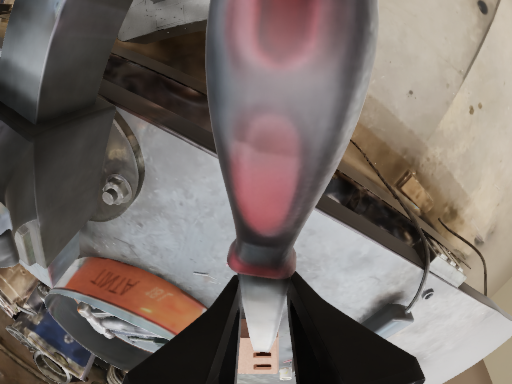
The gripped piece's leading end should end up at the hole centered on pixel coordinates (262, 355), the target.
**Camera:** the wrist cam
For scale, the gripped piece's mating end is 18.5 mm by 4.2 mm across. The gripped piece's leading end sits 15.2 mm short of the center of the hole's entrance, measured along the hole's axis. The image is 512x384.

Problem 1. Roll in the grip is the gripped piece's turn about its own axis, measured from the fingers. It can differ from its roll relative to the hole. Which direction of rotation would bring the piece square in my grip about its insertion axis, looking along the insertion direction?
Counterclockwise
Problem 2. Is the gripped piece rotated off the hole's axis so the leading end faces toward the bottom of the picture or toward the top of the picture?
down
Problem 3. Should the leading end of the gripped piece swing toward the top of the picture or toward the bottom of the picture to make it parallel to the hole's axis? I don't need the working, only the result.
up
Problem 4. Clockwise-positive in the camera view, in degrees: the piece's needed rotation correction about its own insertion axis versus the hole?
-7°
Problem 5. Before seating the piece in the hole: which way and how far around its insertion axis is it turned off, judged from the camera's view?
clockwise 7°
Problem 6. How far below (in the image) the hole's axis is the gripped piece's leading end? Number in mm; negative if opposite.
-7.1
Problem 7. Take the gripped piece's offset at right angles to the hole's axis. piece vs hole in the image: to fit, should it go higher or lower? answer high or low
low
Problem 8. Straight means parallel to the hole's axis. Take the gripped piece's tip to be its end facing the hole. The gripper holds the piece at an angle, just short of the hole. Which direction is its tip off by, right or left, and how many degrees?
Left, 7 degrees
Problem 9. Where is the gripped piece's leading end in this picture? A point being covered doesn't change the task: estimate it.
(261, 350)
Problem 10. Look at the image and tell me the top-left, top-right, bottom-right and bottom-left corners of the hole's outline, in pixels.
(253, 352), (271, 352), (271, 357), (253, 357)
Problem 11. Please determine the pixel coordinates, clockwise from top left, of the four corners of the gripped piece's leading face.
(254, 347), (268, 349), (268, 352), (253, 350)
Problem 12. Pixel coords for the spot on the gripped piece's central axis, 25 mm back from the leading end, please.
(261, 346)
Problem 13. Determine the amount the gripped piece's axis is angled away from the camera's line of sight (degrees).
10
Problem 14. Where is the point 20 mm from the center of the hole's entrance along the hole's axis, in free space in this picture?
(260, 356)
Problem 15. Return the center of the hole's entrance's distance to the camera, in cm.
30.2 cm
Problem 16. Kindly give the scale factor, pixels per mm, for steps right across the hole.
0.8
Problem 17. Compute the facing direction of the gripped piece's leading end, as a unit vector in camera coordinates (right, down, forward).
[0.01, 0.75, 0.66]
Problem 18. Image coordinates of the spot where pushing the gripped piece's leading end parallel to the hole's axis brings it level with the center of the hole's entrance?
(262, 349)
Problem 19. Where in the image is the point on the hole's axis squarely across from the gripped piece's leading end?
(260, 356)
